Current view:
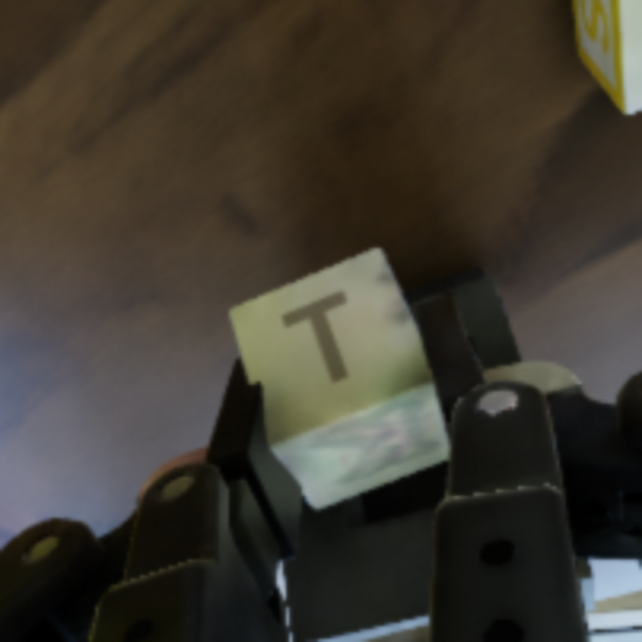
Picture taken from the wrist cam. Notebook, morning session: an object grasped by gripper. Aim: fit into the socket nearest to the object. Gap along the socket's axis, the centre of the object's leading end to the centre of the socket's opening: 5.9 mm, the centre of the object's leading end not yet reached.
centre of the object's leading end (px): (362, 422)
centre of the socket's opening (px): (411, 430)
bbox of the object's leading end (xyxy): [277, 338, 458, 513]
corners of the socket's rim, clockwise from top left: (321, 383), (473, 334), (518, 484), (346, 530)
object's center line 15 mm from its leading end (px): (345, 385)
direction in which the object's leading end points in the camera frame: [0.25, 0.43, 0.87]
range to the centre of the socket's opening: 14.6 cm
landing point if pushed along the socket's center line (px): (370, 433)
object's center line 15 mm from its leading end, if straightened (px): (338, 388)

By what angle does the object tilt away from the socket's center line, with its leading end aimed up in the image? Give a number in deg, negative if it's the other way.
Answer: -1.9

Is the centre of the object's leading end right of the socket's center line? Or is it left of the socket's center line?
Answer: left

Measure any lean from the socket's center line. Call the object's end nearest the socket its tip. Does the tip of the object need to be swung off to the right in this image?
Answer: Yes.

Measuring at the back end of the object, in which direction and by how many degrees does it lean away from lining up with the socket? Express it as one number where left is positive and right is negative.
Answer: -4.8°

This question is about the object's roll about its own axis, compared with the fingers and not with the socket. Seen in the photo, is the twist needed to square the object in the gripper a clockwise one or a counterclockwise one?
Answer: It's a clockwise twist.

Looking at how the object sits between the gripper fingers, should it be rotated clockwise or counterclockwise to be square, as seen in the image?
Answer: Clockwise

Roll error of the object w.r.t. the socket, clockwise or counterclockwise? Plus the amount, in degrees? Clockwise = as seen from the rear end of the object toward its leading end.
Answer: 8.1° counterclockwise

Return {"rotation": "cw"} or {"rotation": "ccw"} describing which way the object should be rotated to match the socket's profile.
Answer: {"rotation": "cw"}

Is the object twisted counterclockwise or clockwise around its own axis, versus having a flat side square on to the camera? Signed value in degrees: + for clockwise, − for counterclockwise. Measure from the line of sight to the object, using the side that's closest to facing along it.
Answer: 4.4
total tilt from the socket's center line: 5.1°
